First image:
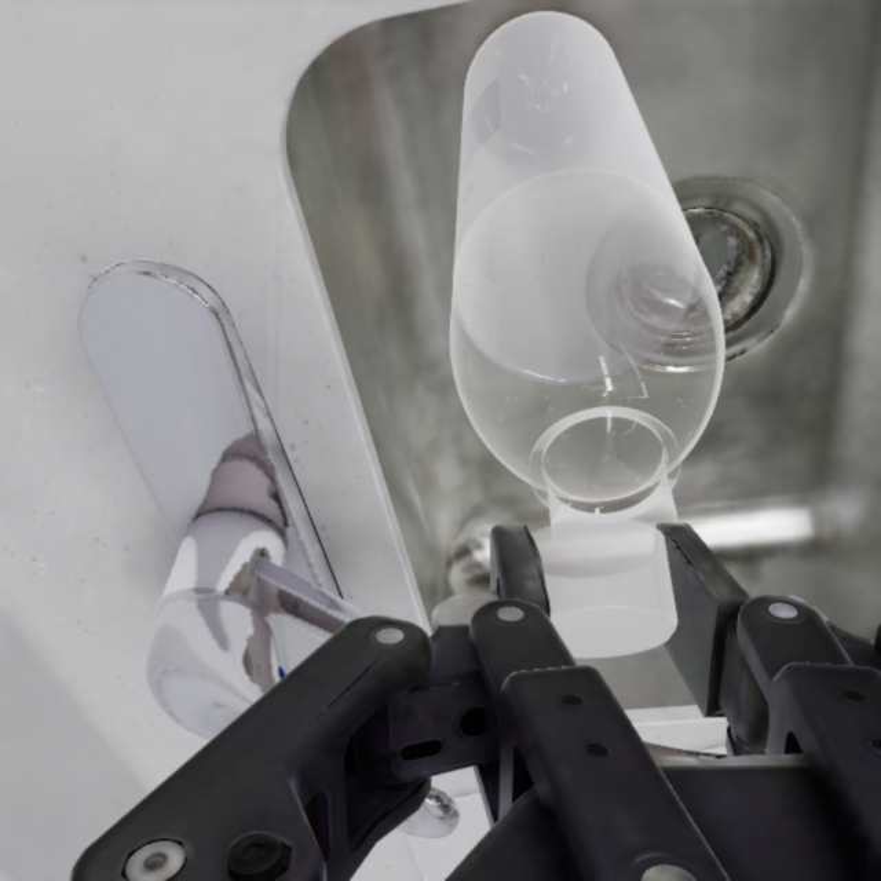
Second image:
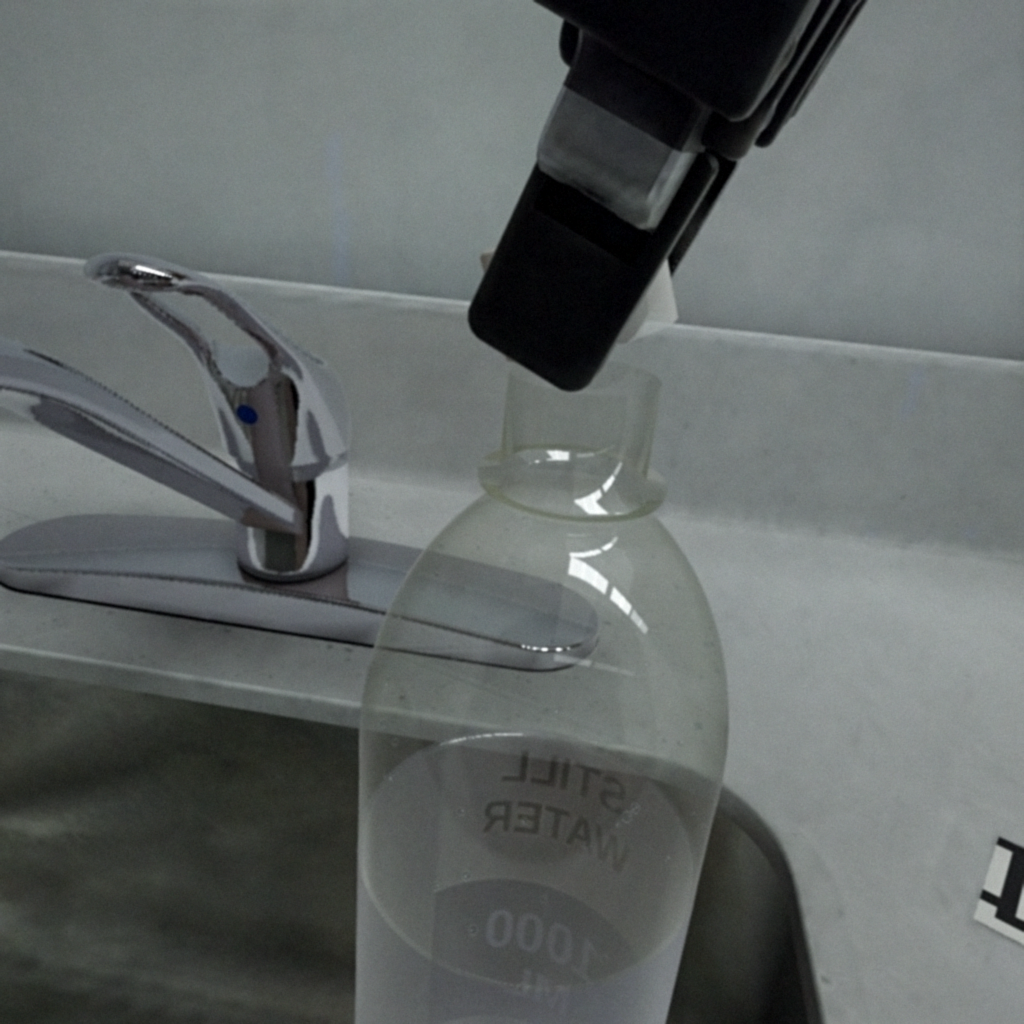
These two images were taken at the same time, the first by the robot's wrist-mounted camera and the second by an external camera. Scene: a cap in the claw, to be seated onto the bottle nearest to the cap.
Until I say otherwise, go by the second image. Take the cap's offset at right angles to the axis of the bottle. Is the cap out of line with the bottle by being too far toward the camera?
No
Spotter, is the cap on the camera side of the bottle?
No
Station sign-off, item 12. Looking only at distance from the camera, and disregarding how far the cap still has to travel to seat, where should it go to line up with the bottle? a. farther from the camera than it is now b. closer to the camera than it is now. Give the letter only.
b
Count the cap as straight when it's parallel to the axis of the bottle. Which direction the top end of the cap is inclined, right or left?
It is inclined to the left.
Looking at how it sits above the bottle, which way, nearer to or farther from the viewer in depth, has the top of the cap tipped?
Away from the viewer
